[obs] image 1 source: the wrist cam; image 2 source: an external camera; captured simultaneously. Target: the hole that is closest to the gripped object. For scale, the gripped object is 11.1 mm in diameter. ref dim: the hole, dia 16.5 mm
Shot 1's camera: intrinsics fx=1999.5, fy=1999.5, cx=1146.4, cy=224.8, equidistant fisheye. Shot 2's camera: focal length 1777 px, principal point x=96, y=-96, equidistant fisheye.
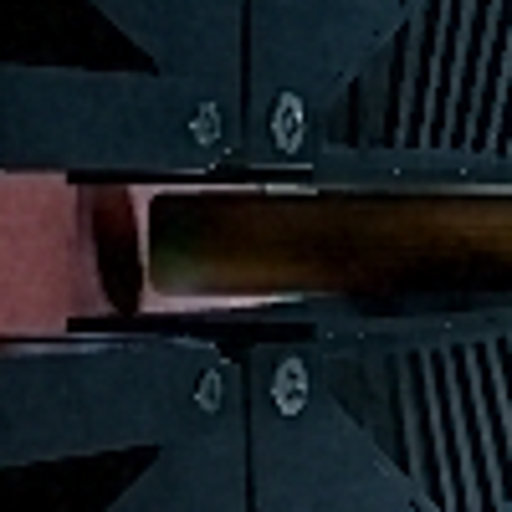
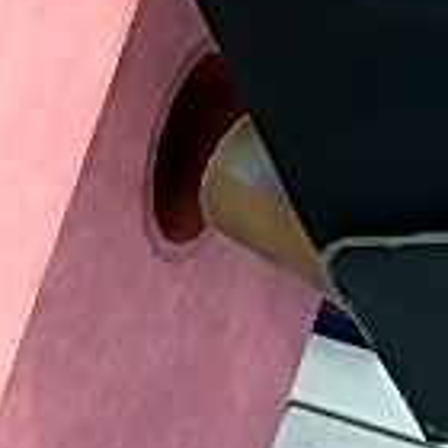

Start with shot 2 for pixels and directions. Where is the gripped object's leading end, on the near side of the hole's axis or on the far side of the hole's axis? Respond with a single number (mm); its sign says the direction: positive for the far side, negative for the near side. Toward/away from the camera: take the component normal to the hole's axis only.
-1

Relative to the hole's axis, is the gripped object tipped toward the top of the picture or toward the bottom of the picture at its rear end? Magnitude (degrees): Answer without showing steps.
15 degrees down

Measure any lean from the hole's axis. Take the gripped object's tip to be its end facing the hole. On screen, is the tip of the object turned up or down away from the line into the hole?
up

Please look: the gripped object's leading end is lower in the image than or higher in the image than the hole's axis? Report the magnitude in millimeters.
0 mm
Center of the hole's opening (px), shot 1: x=117, y=241
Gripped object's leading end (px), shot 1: x=148, y=244
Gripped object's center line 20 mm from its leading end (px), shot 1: x=331, y=243
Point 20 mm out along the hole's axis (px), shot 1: x=294, y=215
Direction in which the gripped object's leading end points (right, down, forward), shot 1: [-0.90, 0.00, -0.43]
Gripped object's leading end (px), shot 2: x=234, y=161
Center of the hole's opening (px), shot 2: x=202, y=147
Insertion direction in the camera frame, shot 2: [-0.85, -0.17, 0.49]
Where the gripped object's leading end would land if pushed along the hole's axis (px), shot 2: x=198, y=151
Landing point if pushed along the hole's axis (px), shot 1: x=119, y=248
